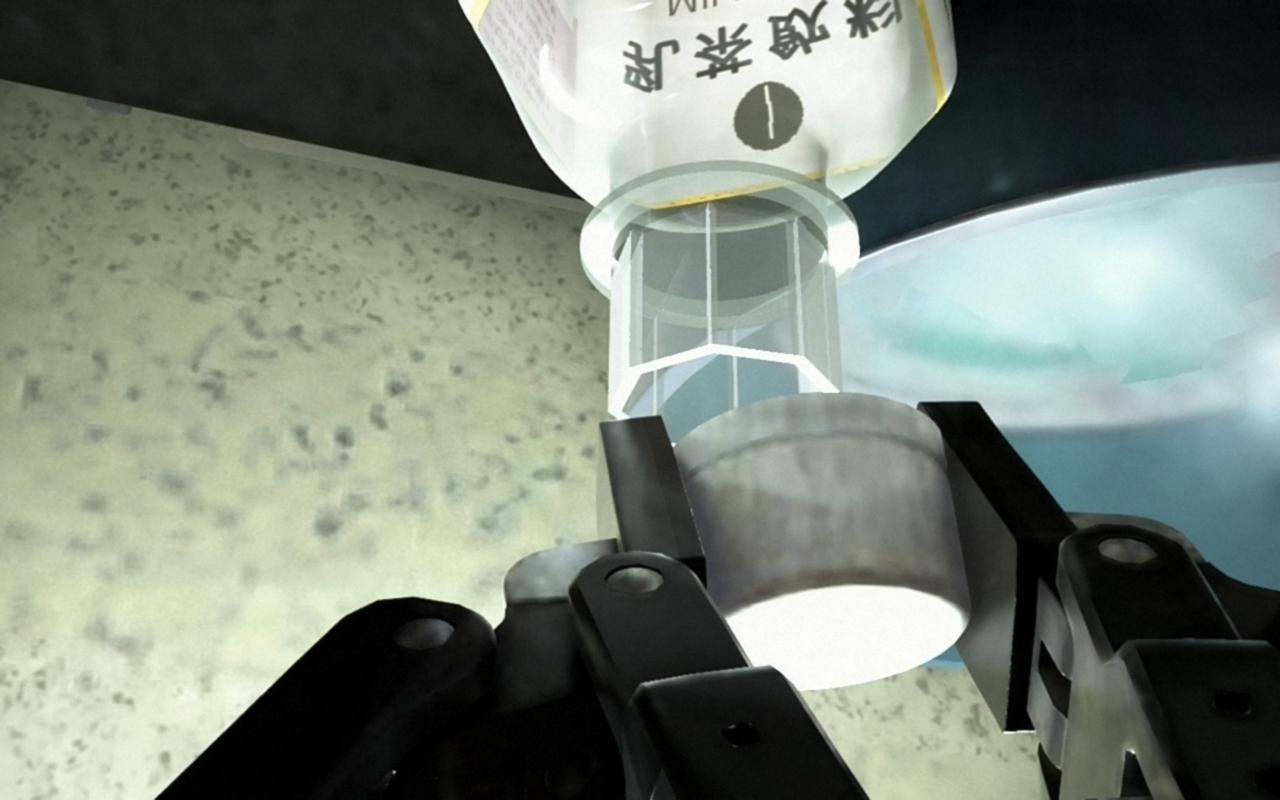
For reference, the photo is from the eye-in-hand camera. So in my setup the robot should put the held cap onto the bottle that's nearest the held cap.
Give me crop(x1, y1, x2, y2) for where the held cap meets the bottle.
crop(470, 110, 1160, 800)
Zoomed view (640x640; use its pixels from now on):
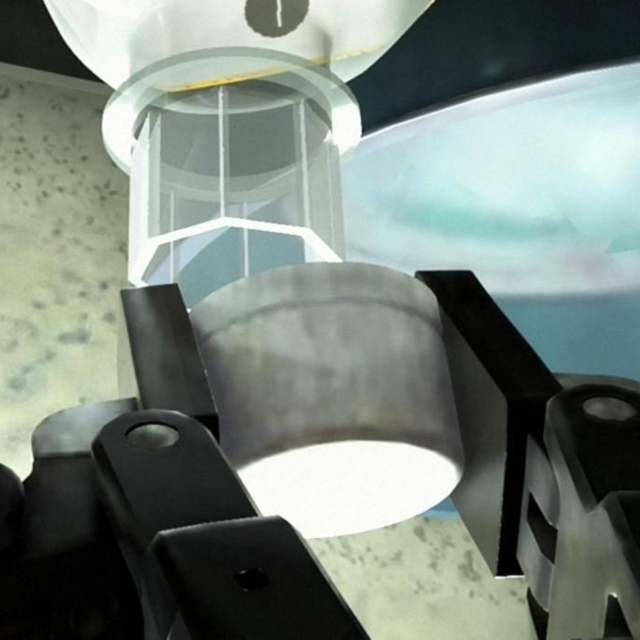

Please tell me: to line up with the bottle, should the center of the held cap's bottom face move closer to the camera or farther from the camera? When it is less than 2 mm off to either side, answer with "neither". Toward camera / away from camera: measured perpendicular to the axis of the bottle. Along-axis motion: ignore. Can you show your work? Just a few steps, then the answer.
Leading end at (306, 323), bottle at (236, 273)
Gap along the axis ≈ 5.6 mm
Pushed straight on, it lands at (304, 283)
Its miss has a component of 11.9 px farther from the camera
Scale that way ≈ 3.85 px/mm
Offset = 11.9 / 3.85 = 3.1 mm
Final answer: closer

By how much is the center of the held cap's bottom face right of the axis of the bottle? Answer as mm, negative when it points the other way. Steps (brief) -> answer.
Leading end at (306, 323), bottle at (236, 273)
Gap along the axis ≈ 5.6 mm
Pushed straight on, it lands at (304, 283)
Its miss has a component of 68.1 px right
Scale that way ≈ 8.16 px/mm
Offset = 68.1 / 8.16 = 8.3 mm
Final answer: 8.3

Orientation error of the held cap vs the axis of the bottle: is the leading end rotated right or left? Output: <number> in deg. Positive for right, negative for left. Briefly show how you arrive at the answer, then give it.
Leading end at (306, 323)
20 mm back along its center line: (329, 479)
If it were straight, that would be at (314, 480)
The difference has a component of 14.8 px right
At about 8.78 px/mm, that's 14.8 / 8.78 = 1.7 mm
Its rear end leans asin(1.7 / 20) = 5° that way, so its leading end points left
Final answer: -5

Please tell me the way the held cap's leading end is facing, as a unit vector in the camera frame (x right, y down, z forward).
[-0.08, -0.87, 0.49]
